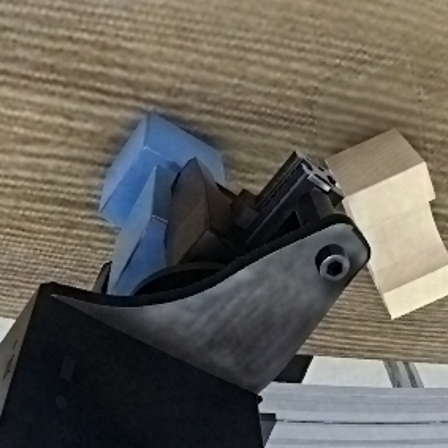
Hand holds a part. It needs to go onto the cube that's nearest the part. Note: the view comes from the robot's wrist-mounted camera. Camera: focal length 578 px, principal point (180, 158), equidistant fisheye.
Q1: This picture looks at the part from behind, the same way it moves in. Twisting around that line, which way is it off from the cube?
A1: Counterclockwise.
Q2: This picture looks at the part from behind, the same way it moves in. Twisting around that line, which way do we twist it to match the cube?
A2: Clockwise.
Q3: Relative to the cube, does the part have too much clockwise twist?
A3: No.
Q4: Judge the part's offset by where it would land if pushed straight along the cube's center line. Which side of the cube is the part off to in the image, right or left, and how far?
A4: Right, 5.3 mm
